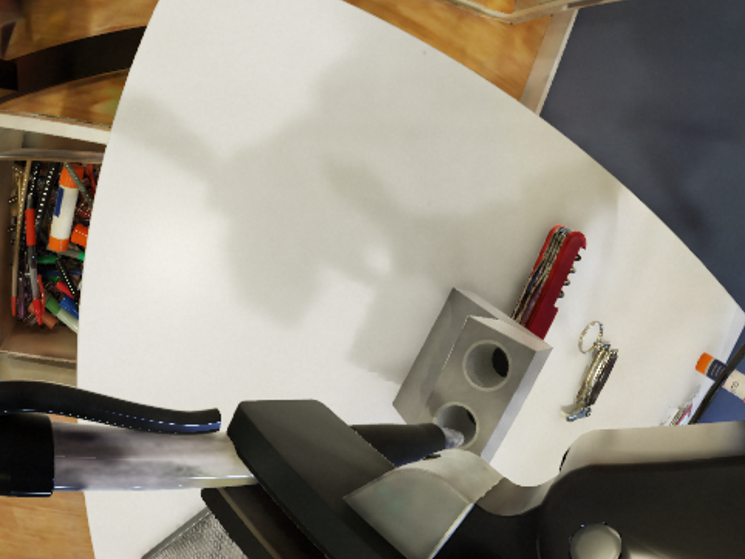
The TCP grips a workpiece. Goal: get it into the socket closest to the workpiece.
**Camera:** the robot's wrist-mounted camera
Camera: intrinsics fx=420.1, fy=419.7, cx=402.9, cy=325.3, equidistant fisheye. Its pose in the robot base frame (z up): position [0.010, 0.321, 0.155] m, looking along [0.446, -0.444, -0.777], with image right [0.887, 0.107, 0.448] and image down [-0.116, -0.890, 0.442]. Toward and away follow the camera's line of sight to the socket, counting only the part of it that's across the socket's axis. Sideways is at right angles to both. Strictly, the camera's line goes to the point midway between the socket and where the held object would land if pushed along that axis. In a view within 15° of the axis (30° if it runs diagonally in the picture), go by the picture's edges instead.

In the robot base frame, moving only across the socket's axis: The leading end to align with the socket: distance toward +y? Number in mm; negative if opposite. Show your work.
Move toward the bottom of the picture ≈ -4.0 mm, along [0.23, -0.55, 0.80]
Move further from the camera ≈ -1.1 mm, along [-0.56, -0.75, -0.36]
y: -4.0 × -0.55 + -1.1 × -0.75 = 3.0 mm
Final answer: +3.0
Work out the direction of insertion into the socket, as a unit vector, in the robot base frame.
[0.80, -0.37, -0.48]
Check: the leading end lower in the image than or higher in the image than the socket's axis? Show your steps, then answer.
Leading end at (458, 438), socket at (455, 426)
Gap along the axis ≈ 0.6 mm
Pushed straight in, it lands at (459, 437)
Its miss has a component of 11.8 px toward the bottom of the picture
Scale that way ≈ 2.97 px/mm
Offset = 11.8 / 2.97 = 4.0 mm
Final answer: Lower
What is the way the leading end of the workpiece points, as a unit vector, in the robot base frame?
[0.83, -0.46, -0.31]
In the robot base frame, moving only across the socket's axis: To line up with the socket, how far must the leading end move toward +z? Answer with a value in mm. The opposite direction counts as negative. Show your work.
Move toward the bottom of the picture ≈ -4.0 mm, along [0.23, -0.55, 0.80]
Move further from the camera ≈ -1.1 mm, along [-0.56, -0.75, -0.36]
z: -4.0 × 0.8 + -1.1 × -0.36 = -2.8 mm
Final answer: -2.8
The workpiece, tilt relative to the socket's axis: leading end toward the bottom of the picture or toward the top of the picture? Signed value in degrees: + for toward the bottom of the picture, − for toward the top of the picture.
+11
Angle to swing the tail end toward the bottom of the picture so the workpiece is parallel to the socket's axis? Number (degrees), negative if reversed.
+11
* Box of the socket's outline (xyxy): [435, 405, 476, 446]
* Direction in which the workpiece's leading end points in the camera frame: [0.55, 0.18, 0.82]
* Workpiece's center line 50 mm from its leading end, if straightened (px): (383, 485)
